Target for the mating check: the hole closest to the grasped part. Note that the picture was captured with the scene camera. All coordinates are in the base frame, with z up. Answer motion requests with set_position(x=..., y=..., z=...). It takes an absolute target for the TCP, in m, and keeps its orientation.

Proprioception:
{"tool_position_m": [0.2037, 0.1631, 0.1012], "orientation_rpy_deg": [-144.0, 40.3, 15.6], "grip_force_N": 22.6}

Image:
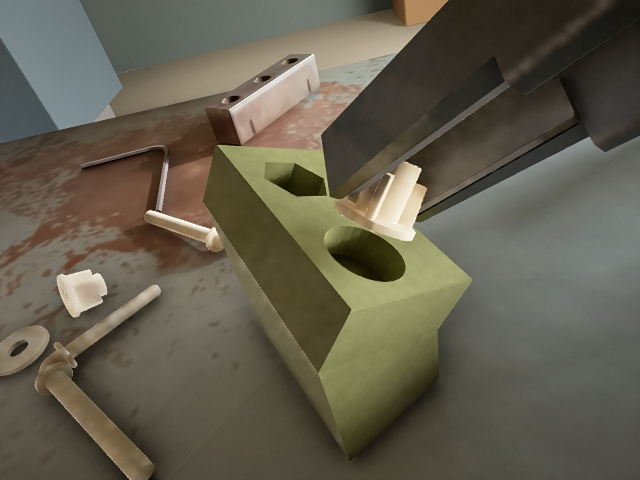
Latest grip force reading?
22.6 N
